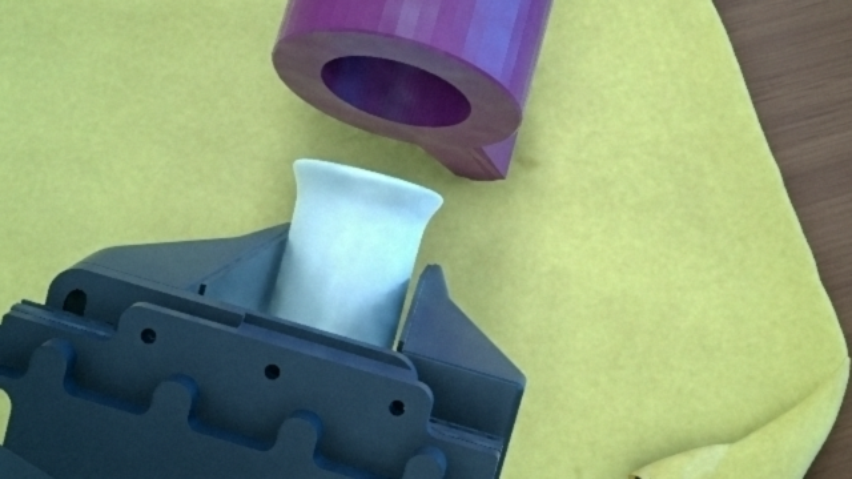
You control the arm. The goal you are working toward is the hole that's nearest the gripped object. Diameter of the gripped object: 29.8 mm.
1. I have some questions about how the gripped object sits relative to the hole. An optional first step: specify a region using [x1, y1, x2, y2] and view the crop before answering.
[140, 19, 600, 479]
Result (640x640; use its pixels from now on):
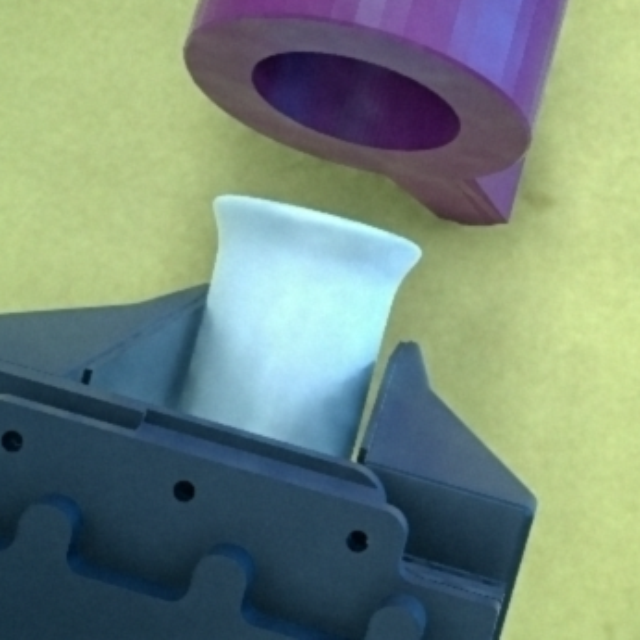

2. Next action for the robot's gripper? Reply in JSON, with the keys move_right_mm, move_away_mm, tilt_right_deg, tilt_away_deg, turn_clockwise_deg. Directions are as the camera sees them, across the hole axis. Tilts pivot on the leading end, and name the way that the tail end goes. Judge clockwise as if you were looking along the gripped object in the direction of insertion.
{"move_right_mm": 0.3, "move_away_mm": -0.4, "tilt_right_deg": -2, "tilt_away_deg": -15, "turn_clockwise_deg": 0}

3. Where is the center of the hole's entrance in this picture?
(355, 102)

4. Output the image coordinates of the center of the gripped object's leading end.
(319, 221)

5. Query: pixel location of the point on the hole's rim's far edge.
(344, 141)

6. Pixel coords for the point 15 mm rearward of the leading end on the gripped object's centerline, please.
(292, 325)

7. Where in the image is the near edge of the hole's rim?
(367, 61)

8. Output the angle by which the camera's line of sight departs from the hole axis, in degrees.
68

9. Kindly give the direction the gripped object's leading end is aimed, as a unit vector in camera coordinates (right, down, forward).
[0.24, -0.97, 0.07]

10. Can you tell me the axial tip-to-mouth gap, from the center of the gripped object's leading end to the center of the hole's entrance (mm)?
18.5

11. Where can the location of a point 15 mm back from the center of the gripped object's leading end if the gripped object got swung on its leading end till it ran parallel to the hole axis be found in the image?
(291, 319)

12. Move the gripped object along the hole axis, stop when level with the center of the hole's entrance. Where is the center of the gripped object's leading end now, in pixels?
(353, 102)
